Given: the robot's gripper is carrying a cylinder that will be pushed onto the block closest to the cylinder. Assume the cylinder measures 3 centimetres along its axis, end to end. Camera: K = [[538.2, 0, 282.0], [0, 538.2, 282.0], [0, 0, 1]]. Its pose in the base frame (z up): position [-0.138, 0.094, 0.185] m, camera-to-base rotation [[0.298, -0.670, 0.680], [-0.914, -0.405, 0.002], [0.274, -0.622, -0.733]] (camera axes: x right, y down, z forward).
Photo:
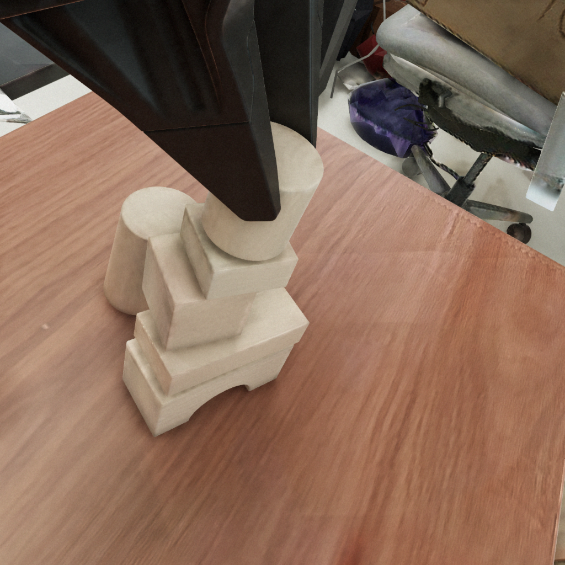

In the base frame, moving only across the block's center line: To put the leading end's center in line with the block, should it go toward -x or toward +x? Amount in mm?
0 mm
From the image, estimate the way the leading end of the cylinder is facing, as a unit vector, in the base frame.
[0.01, 0.07, -1.00]
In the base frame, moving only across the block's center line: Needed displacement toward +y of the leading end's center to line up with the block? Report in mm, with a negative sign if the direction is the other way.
1
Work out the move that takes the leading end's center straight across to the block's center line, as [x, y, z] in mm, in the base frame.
[-0.4, 0.5, 0.0]
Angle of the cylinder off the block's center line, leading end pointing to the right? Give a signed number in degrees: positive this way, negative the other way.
-4
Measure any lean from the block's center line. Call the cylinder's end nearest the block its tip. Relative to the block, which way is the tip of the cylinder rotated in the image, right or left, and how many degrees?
Left, 4 degrees
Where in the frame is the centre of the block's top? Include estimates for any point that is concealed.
(241, 231)
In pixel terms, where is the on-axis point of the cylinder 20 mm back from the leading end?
(265, 180)
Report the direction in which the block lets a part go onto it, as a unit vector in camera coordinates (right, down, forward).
[-0.27, 0.62, 0.73]
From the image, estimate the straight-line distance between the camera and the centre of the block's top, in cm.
17.5 cm
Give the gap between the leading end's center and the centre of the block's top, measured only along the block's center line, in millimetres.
2
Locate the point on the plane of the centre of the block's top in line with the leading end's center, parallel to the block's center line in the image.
(243, 231)
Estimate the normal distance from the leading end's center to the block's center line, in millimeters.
1
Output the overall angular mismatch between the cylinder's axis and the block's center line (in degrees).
4
